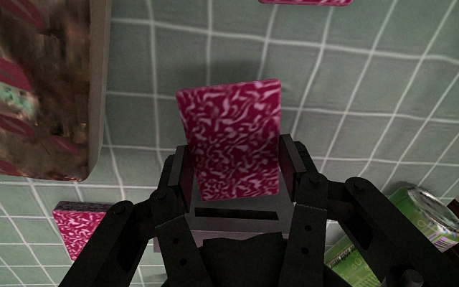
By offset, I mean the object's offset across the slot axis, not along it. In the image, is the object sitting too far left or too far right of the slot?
Left

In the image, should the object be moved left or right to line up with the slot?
Right

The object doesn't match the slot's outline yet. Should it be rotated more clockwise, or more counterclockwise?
It should be rotated more counterclockwise.

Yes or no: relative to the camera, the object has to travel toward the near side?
Yes

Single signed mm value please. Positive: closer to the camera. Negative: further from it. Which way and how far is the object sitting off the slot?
-6.3

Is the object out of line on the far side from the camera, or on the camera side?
On the far side from the camera, 6.3 mm.

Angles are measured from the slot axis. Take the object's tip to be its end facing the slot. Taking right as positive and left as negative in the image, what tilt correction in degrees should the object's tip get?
-15°
